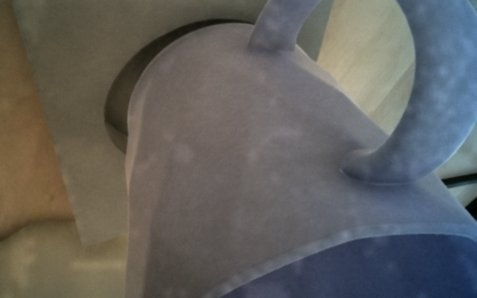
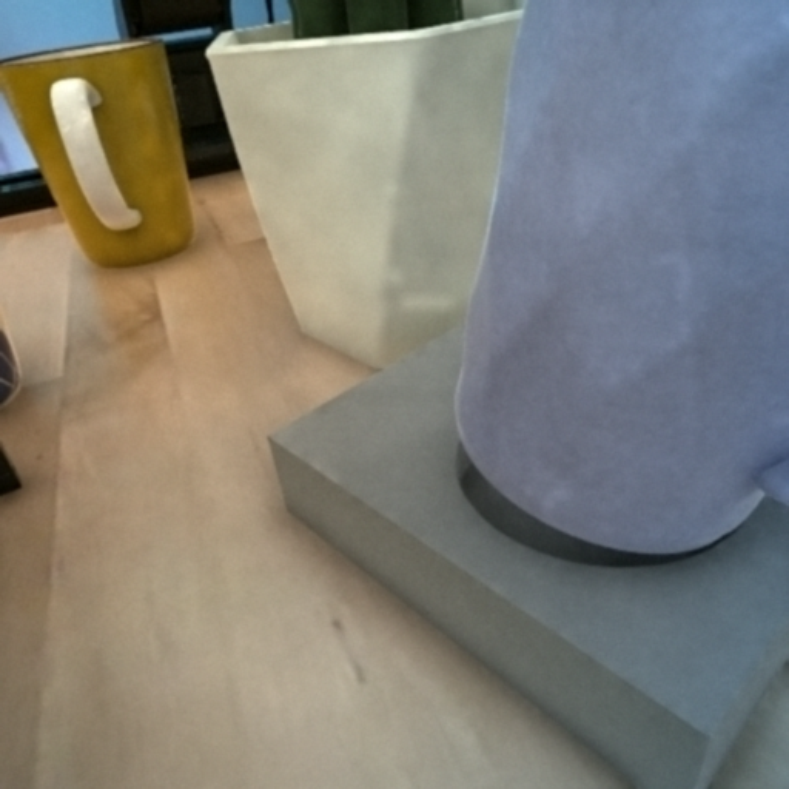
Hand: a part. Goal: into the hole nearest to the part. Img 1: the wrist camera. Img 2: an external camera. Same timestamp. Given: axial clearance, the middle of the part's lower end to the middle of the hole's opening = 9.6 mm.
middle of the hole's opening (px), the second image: (597, 457)
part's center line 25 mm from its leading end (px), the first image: (242, 152)
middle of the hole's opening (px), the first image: (200, 101)
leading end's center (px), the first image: (225, 110)
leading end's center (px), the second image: (594, 443)
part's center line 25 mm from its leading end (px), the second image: (633, 356)
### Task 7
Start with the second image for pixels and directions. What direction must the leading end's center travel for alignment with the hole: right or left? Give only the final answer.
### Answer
right
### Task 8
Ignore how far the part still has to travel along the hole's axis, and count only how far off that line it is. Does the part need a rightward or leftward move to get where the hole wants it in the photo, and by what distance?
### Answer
Rightward, 1 mm
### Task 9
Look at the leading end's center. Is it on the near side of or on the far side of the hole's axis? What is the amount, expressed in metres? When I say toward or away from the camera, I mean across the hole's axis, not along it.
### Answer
0.006 m to the near side
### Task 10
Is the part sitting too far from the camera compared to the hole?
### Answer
No
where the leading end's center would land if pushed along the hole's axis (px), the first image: (215, 93)
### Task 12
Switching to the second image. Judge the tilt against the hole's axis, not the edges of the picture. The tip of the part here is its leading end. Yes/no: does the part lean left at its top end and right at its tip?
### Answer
no
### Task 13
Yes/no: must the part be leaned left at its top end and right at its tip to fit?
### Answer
yes
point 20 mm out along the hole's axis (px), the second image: (602, 392)
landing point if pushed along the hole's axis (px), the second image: (592, 473)
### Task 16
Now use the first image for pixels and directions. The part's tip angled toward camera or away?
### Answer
away
